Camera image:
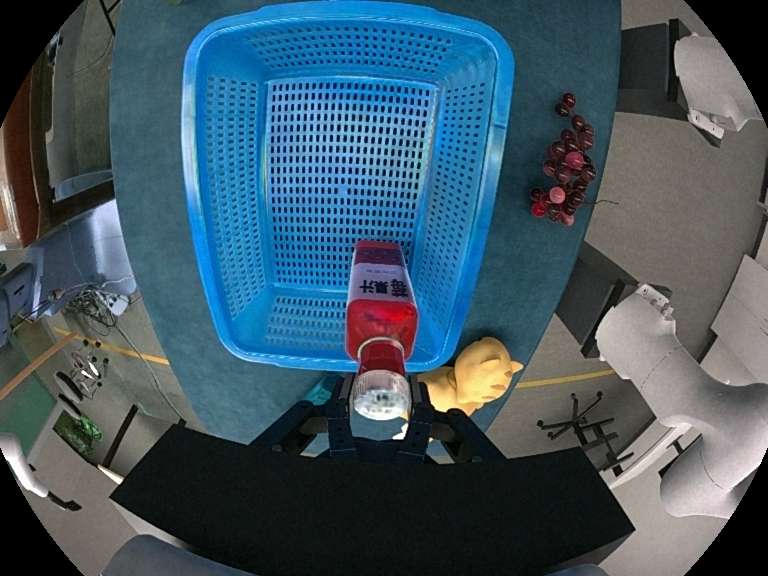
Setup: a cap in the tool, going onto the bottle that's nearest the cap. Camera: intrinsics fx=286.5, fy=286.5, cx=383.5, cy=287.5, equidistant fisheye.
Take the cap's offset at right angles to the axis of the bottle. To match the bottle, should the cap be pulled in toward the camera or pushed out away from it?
Pulled in
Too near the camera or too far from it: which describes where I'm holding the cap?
Too far from it.
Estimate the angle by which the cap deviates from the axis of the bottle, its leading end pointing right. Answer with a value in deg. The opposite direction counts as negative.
4
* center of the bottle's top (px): [381, 373]
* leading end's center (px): [381, 387]
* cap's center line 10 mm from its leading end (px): [380, 398]
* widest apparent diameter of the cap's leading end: 55 px
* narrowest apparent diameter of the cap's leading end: 33 px
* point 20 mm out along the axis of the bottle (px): [382, 395]
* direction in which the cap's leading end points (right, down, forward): [0.03, -0.53, 0.85]
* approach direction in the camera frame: [-0.04, -0.52, 0.86]
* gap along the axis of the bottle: 3.2 mm
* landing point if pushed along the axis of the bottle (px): [381, 384]
